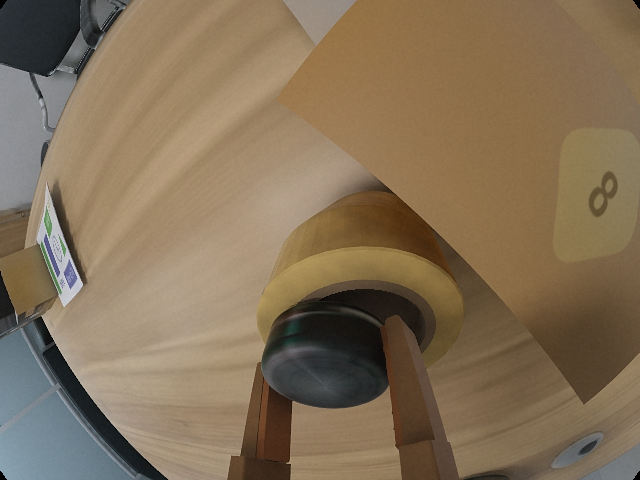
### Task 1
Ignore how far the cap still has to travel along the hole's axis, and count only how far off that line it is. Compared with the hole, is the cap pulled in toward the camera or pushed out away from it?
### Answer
Pushed out
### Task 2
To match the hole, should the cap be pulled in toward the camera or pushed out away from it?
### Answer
Pulled in
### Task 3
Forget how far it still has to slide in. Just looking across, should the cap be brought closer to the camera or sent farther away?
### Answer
closer
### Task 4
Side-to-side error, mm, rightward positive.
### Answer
-10.4 mm
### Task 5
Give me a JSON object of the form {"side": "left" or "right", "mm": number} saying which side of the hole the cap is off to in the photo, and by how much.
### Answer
{"side": "left", "mm": 10.4}
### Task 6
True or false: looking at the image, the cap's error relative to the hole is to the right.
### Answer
False
